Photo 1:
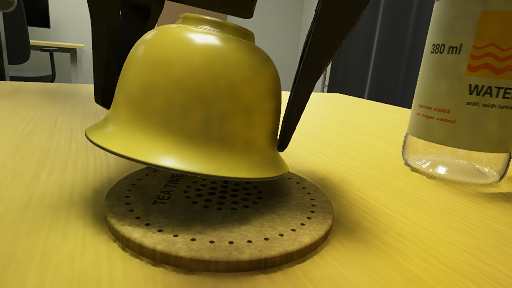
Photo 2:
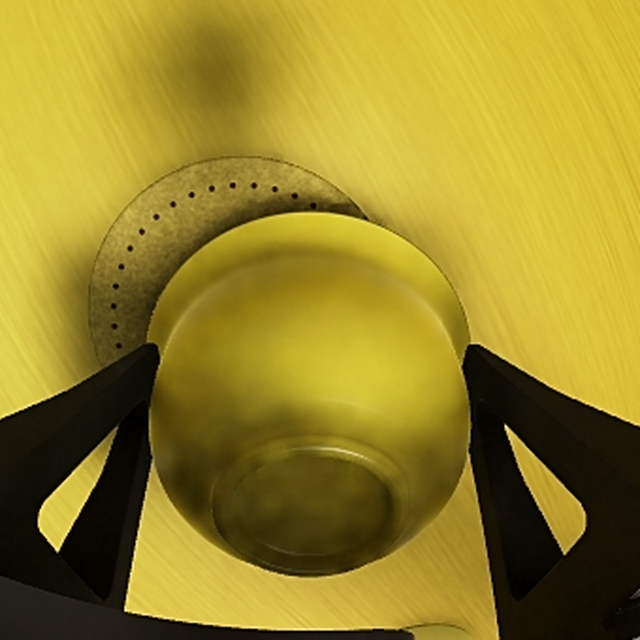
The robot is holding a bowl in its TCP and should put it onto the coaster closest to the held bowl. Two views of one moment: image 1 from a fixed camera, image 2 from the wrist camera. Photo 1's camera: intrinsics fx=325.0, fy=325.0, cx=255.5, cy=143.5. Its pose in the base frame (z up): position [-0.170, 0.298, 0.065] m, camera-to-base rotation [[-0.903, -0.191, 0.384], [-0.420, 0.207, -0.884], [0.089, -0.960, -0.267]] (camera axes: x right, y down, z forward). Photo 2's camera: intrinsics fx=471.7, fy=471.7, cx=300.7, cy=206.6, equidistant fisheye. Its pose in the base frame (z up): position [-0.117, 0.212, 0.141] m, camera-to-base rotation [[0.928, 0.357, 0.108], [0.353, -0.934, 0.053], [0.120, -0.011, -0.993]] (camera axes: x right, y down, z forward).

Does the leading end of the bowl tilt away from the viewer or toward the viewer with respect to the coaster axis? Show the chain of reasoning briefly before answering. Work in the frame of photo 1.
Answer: If it were straight, the bowl would be seen about 73° from end-on
It's seen about 77° from end-on
Its back end leans 77 - 73 = 4° away from the viewer, so its leading end points toward the viewer
=> toward
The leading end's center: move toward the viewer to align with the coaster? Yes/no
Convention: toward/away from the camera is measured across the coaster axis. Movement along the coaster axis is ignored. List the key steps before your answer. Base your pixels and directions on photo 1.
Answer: Photo 1: leading end at (193, 149), coaster at (223, 192)
Photo 2: leading end at (308, 375), coaster at (243, 318)
Let g be the gap along the axis, d the offset away from photo 1's camera, and s the offset to the right in photo 1
s ≈ -14.6 mm
In photo 1 it looks 19.1 mm out along the axis: 0.91 g + 0.41 d + 0.02 s = 19.1
In photo 2 it looks 15.9 mm out along the axis: 0.22 g + 0.95 d + 0.21 s = 15.9
Solving: g = 13.7 mm, d = 16.8 mm
=> yes
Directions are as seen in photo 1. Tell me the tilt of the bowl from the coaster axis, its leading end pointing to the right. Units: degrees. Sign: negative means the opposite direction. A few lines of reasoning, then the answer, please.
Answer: Leading end at (193, 149)
50 mm back along its center line: (215, 40)
If it were straight, that would be at (197, 36)
The difference has a component of 18.0 px to the right
At about 2.34 px/mm, that's 18.0 / 2.34 = 7.7 mm
Its back end leans asin(7.7 / 50) = 9° that way, so its leading end points to the left
=> -9
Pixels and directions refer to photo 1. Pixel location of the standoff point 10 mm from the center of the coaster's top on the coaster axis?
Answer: (225, 170)
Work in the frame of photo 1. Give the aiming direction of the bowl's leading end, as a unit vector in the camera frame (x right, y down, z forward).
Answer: [-0.23, 0.96, 0.16]
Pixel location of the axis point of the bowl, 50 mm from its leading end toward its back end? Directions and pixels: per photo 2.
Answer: (308, 494)
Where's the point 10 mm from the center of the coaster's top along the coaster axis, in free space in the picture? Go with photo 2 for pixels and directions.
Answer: (243, 326)
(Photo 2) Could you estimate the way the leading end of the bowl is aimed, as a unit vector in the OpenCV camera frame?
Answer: [0.02, -0.10, 0.99]
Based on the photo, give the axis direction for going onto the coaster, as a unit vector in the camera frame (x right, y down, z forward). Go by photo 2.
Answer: [-0.12, 0.01, 0.99]
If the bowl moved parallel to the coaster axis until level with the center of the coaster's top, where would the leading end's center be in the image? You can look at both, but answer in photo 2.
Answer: (302, 360)
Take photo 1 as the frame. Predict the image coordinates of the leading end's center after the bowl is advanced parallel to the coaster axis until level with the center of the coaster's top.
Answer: (192, 176)
